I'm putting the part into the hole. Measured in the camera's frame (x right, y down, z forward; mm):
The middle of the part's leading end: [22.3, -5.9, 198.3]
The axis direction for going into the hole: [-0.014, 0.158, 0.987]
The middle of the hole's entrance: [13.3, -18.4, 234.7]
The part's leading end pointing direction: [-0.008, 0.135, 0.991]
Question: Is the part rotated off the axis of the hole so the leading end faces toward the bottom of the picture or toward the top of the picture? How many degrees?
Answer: up, 1.3°

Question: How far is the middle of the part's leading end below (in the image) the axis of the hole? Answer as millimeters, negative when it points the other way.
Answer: 18.1

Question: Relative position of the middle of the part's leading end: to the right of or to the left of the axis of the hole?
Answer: right
